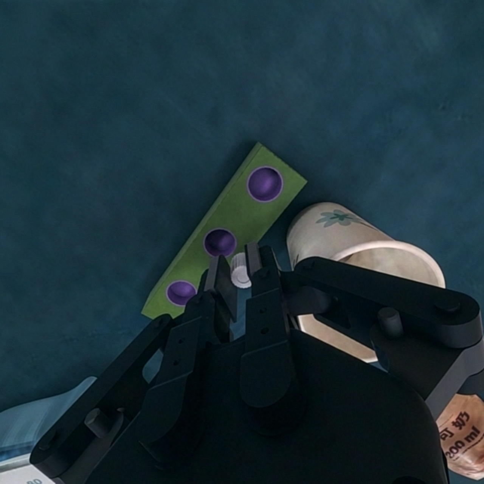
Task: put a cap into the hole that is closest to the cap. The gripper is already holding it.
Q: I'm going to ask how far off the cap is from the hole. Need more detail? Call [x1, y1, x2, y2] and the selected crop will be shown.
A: [190, 190, 320, 320]
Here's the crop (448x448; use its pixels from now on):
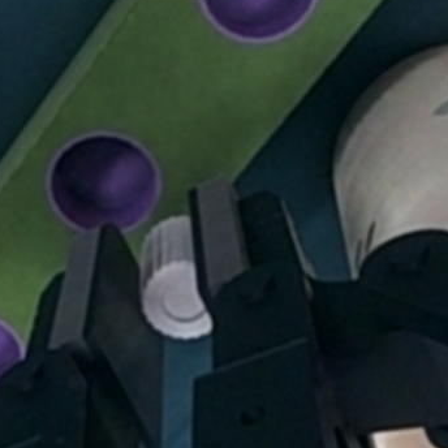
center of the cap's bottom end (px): (183, 254)
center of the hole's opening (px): (103, 185)
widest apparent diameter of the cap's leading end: 86 px
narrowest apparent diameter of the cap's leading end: 78 px
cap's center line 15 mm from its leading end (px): (184, 293)
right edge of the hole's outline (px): (157, 184)
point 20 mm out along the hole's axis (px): (99, 233)
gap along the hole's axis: 17 mm
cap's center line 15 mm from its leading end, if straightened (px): (187, 298)
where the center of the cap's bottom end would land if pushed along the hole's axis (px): (179, 210)
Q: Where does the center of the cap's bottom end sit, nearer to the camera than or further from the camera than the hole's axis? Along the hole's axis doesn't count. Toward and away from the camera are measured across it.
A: further
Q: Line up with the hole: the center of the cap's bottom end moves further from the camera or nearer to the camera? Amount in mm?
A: nearer, 5 mm
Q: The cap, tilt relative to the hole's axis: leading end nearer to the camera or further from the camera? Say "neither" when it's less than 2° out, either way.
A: further
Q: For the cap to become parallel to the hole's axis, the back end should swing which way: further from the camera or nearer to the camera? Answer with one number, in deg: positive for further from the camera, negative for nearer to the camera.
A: 3.8
